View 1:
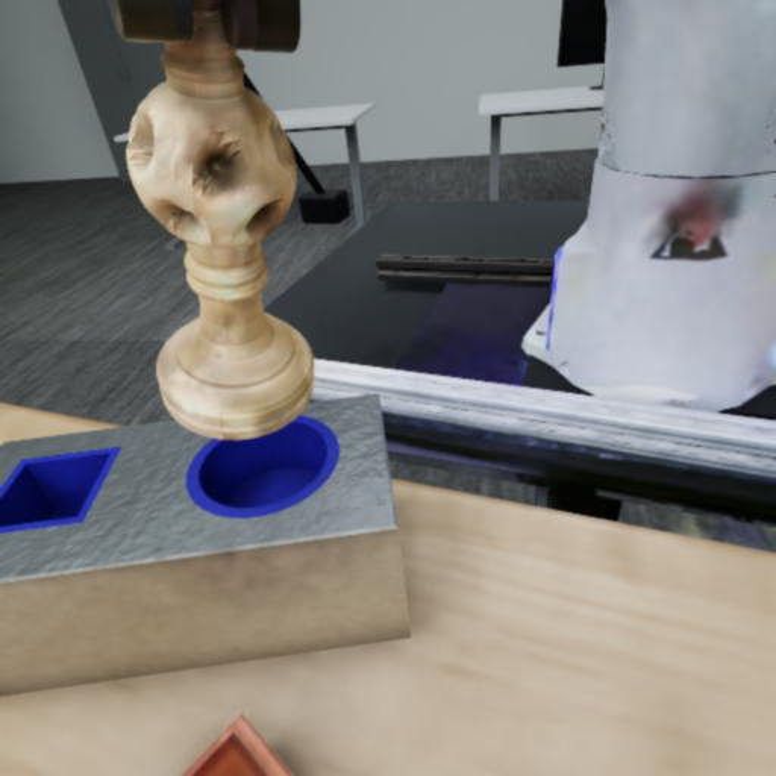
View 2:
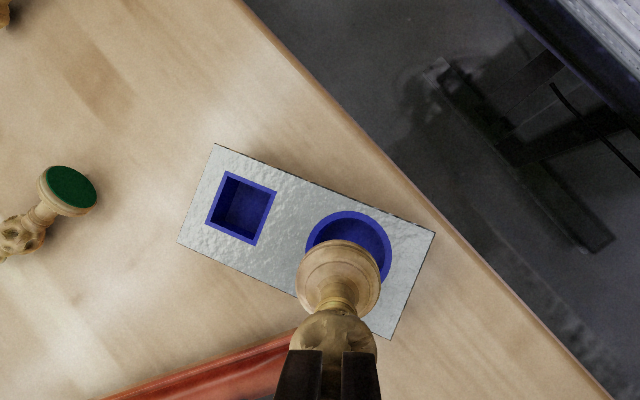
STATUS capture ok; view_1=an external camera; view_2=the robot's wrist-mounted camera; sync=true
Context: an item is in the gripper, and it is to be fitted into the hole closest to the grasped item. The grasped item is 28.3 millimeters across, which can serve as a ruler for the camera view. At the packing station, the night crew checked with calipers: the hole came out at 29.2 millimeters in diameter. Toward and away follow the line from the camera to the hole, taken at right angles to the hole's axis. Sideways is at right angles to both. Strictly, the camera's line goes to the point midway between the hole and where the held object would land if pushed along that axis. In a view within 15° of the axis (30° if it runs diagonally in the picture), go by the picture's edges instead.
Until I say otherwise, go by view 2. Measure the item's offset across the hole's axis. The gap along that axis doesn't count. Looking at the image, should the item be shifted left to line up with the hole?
No
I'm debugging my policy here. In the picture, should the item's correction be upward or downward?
Upward
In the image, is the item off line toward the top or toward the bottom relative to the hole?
Toward the bottom
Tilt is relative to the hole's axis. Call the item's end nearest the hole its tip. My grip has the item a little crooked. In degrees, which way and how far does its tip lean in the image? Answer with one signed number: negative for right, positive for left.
6°
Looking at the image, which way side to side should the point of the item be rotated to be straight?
Right
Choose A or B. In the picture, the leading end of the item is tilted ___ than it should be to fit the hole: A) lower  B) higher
B
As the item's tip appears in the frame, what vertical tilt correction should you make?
Tip tilted down
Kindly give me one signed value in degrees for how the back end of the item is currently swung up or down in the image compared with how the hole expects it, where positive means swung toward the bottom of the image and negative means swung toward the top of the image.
+17°
